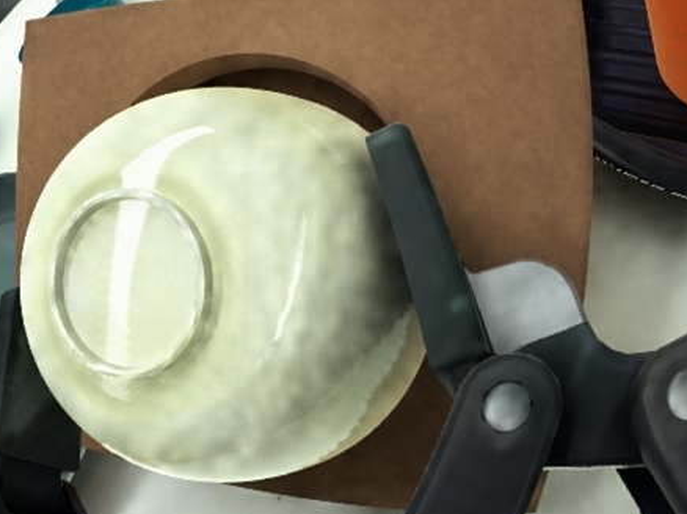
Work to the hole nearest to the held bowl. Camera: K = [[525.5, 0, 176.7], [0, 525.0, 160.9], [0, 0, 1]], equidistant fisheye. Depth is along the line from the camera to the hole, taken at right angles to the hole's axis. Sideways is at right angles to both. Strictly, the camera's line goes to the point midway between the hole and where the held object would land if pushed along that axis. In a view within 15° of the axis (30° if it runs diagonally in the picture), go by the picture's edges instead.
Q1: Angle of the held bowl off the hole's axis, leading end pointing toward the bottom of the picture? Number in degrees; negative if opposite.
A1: 12
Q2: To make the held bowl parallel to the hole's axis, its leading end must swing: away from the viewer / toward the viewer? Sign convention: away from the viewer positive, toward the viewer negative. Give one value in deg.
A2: 3
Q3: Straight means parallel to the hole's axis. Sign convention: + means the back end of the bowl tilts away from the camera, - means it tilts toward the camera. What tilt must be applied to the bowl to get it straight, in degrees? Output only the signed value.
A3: -3
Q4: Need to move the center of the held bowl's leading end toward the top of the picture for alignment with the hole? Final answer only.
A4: Yes
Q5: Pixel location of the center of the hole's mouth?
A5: (238, 228)
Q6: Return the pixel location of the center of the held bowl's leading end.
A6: (232, 283)
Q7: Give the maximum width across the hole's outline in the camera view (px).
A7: 345
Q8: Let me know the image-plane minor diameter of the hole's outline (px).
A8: 335
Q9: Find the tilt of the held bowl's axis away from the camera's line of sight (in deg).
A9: 25
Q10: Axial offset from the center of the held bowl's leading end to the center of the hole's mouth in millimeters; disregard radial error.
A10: 15.1 mm
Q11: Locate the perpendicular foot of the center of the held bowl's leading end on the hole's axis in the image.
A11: (217, 234)
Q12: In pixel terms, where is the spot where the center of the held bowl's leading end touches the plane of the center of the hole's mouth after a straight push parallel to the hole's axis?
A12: (252, 271)
